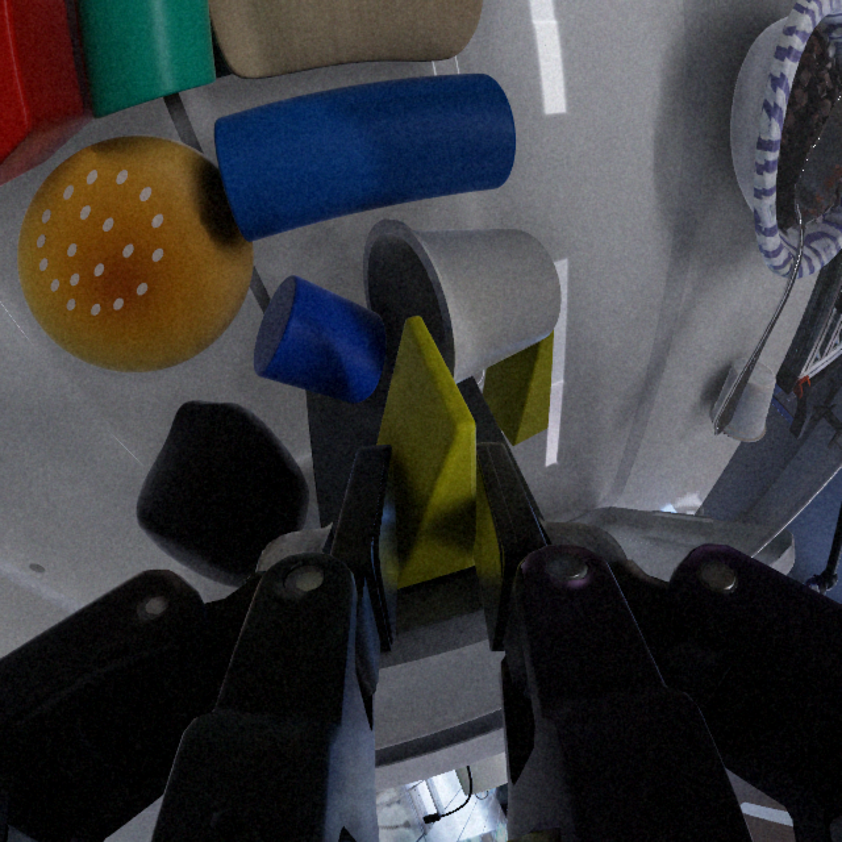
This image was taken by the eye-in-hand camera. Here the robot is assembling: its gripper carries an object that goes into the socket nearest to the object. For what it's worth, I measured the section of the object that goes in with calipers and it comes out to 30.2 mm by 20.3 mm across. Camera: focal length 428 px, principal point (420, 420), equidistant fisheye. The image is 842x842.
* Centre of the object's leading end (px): (417, 524)
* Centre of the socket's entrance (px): (428, 525)
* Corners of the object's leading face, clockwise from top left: (366, 487), (438, 466), (477, 566), (392, 592)
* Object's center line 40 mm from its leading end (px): (386, 407)
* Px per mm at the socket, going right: 4.1
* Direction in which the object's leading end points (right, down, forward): [0.13, 0.68, 0.73]
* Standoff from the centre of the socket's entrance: 1.5 mm
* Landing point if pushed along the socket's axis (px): (418, 527)
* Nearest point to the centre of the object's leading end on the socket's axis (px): (427, 522)
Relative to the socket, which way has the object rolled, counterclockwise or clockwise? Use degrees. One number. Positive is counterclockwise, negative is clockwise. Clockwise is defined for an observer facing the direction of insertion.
+1.0
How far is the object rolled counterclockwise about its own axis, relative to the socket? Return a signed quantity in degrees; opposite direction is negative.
+1.0
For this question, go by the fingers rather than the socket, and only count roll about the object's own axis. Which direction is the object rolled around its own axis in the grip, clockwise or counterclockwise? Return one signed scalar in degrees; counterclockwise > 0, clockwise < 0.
+13.5
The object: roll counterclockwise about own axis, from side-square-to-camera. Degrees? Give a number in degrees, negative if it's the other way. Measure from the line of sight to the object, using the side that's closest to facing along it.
+1.8
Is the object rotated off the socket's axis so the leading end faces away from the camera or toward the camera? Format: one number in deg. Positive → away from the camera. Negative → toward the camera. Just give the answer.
-1.8
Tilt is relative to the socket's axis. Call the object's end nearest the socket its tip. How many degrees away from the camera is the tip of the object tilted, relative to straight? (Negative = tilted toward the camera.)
-1.8°
